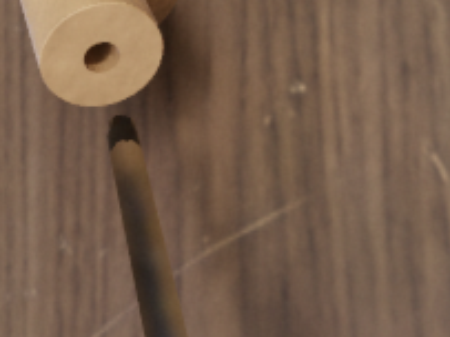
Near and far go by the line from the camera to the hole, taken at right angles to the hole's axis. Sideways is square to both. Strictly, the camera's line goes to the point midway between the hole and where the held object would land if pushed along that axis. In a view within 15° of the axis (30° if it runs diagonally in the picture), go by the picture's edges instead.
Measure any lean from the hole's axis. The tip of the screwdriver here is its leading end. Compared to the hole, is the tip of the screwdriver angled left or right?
Right.

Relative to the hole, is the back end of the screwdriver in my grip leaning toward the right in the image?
No

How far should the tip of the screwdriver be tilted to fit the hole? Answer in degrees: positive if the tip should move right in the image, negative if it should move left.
-4°

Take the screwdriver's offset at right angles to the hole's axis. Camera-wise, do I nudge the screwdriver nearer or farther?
nearer

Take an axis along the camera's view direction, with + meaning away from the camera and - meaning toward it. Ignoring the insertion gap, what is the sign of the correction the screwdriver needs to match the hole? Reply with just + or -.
-

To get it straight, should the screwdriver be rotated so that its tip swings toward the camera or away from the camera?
Toward the camera
